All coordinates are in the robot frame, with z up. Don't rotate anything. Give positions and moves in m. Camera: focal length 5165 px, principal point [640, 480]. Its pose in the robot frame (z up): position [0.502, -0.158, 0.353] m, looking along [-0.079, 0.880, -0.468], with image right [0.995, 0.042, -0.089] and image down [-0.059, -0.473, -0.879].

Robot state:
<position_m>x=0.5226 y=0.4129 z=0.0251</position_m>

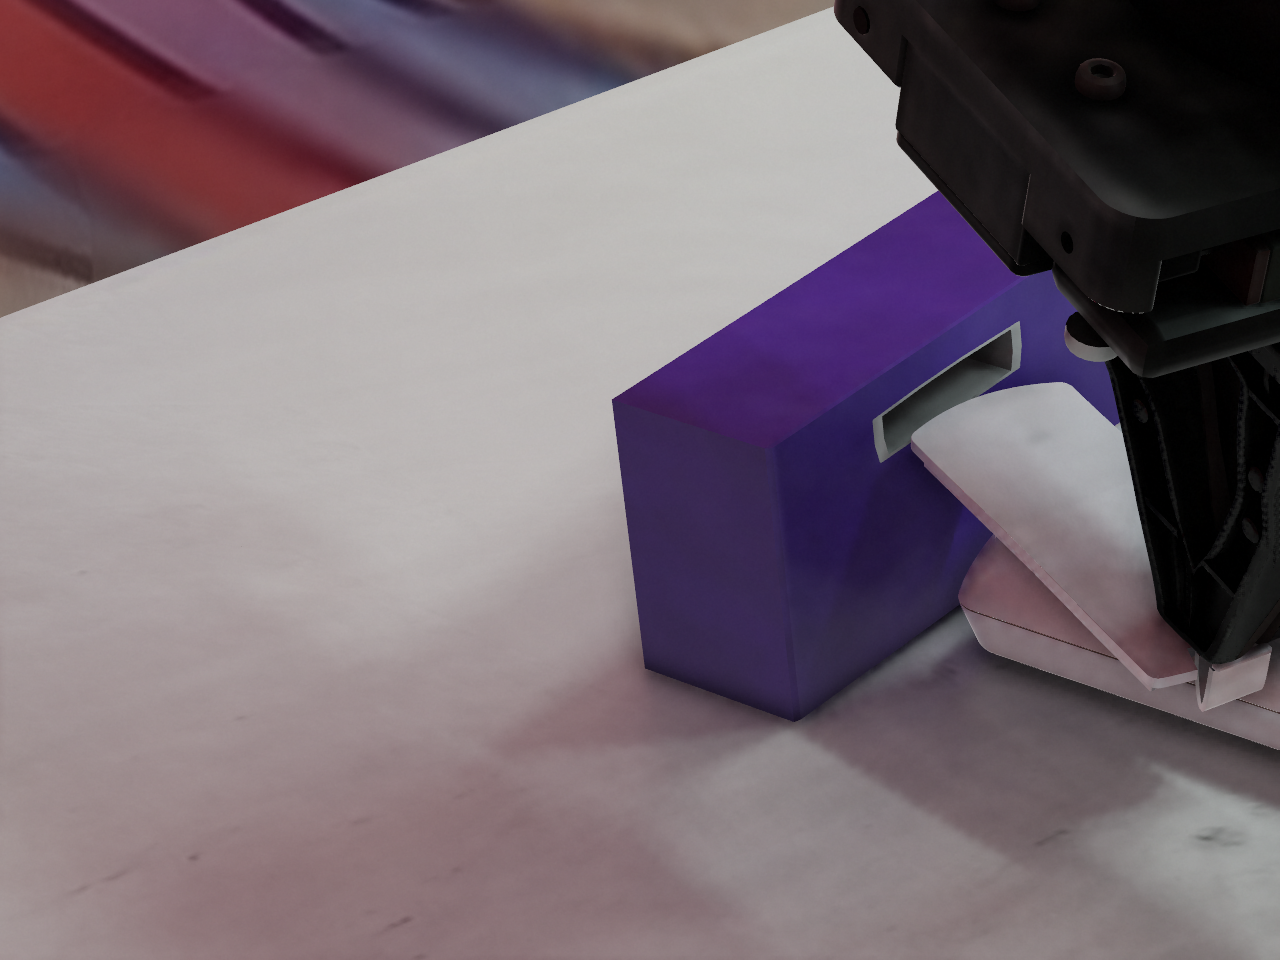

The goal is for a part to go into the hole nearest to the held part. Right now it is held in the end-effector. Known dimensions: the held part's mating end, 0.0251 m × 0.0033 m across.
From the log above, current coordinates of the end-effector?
x=0.5226 y=0.4129 z=0.0251

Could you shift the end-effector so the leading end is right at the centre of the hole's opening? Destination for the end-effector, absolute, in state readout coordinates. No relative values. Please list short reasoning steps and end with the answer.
Now at x=0.5226 y=0.4129 z=0.0251
Move by x=-0.0037 y=0.0035 z=0.0004
x: 0.5226 - 0.0037 = 0.5189
y: 0.4129 + 0.0035 = 0.4164
z: 0.0251 + 0.0004 = 0.0255
Answer: x=0.5189 y=0.4164 z=0.0255
